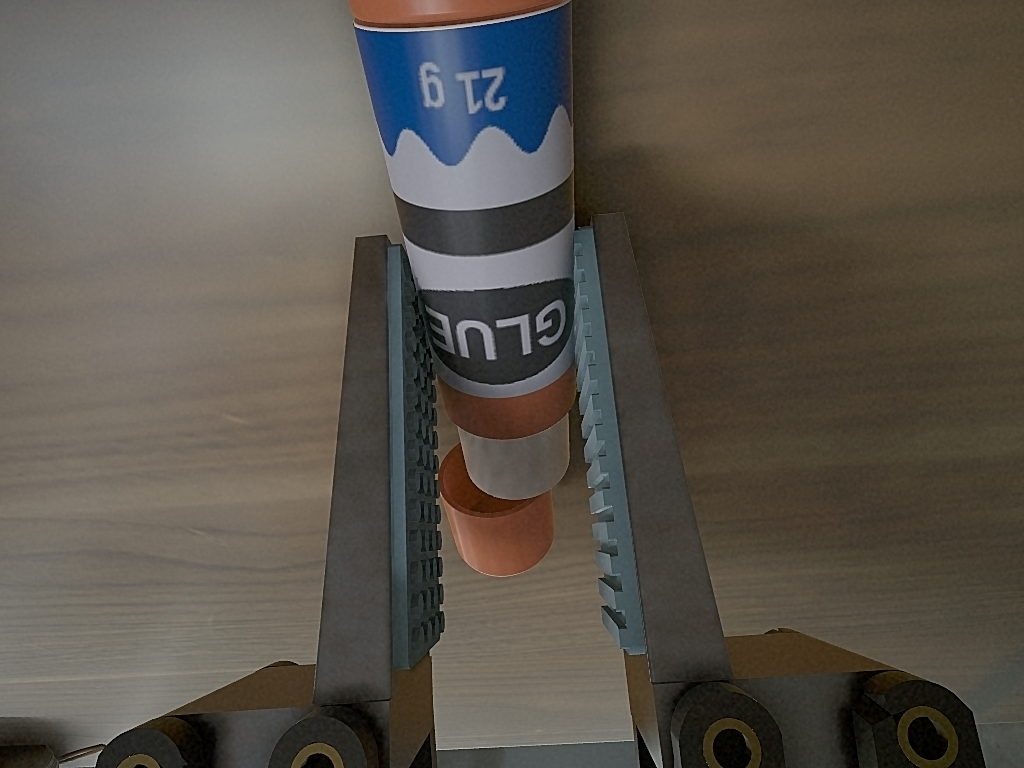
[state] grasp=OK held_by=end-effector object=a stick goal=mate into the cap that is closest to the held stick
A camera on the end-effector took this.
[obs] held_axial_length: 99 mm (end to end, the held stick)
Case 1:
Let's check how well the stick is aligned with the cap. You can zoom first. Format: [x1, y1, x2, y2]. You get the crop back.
[190, 10, 780, 600]
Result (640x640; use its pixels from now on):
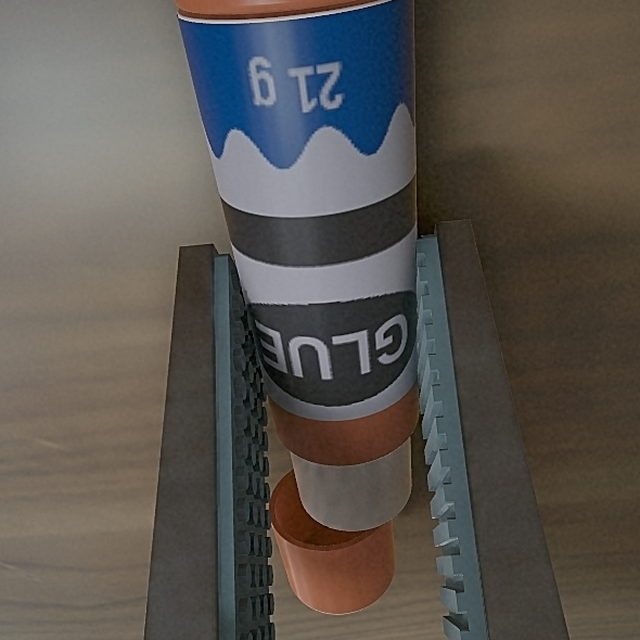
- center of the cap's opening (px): (329, 499)
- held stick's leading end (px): (355, 485)
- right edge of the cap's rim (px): (383, 490)
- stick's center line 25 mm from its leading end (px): (343, 392)
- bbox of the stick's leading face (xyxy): [299, 445, 411, 531]
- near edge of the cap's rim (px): (335, 544)
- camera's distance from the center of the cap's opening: 12.8 cm
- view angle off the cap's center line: 41°
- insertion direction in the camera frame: [0.10, 0.76, 0.64]
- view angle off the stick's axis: 41°
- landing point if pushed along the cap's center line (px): (357, 503)
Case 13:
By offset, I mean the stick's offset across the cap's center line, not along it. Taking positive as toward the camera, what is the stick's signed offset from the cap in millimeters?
+2 mm
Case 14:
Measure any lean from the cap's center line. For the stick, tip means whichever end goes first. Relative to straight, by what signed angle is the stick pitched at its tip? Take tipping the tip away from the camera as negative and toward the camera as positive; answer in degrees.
-2°
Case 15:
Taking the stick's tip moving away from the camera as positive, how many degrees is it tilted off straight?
2°
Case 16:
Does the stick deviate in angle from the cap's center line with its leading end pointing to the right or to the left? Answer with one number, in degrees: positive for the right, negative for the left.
-1
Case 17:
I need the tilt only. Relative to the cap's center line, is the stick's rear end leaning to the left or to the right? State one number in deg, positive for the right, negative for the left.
1
